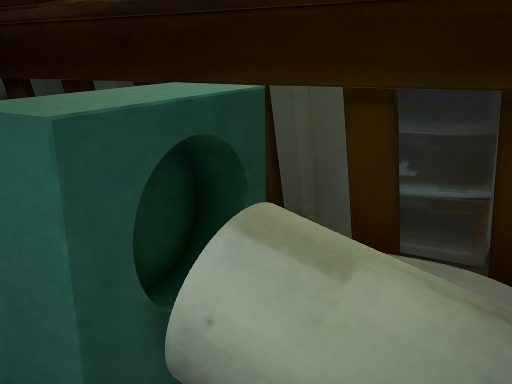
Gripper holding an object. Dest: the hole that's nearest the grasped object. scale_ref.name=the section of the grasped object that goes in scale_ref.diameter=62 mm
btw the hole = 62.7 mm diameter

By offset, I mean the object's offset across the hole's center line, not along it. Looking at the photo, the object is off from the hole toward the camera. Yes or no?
Yes
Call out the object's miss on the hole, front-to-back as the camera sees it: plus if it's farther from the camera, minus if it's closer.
-2 mm
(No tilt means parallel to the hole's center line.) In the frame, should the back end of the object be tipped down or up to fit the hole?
up
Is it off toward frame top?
No
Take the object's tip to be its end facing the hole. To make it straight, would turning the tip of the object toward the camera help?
No
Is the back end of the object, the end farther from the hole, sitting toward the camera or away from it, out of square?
Away from it
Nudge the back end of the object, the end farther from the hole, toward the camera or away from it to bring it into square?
Toward the camera
